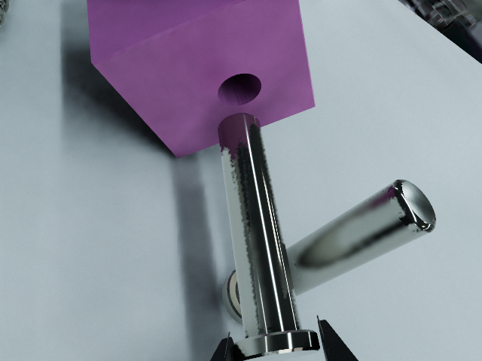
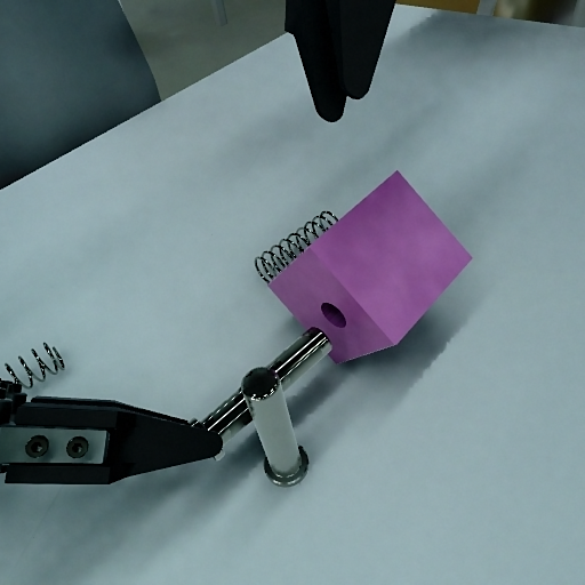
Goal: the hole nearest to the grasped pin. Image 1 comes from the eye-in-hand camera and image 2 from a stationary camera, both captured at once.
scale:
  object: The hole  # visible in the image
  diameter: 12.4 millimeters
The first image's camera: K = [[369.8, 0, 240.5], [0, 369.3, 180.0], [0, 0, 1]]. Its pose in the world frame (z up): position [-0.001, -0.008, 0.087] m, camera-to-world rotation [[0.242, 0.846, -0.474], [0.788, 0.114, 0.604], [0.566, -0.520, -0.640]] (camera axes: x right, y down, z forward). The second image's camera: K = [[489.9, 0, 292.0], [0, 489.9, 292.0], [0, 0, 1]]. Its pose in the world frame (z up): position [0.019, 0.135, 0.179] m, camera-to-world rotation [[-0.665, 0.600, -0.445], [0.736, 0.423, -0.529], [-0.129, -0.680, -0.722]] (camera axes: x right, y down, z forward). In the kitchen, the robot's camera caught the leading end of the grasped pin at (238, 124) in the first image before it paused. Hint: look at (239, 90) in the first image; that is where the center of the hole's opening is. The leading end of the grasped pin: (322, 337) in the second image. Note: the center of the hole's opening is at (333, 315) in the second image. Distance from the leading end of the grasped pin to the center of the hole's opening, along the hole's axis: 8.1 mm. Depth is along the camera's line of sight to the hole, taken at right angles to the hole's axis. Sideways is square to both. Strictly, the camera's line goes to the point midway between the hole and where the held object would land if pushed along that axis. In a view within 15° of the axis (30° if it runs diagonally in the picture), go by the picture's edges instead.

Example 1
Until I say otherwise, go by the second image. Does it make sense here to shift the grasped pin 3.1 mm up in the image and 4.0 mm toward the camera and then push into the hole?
No. Tilt the grasped pin's back end 3.9° down in the image and 5.2° toward the camera, pivoting on its leading end. Then make that move, and slide it straight in.
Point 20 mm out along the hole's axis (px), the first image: (259, 149)
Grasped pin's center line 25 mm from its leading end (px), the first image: (252, 205)
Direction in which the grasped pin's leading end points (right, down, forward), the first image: [-0.13, -0.85, 0.51]
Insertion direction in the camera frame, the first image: [-0.24, -0.85, 0.47]
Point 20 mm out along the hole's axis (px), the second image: (299, 349)
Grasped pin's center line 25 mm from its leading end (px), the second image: (274, 379)
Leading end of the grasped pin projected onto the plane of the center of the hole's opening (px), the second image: (335, 324)
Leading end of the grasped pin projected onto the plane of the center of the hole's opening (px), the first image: (231, 103)
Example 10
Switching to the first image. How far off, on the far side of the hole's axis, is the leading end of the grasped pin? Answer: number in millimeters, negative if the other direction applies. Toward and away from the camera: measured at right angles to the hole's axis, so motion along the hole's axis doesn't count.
3.9
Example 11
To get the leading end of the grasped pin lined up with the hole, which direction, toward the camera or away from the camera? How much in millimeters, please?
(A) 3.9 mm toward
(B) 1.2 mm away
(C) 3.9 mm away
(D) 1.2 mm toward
A
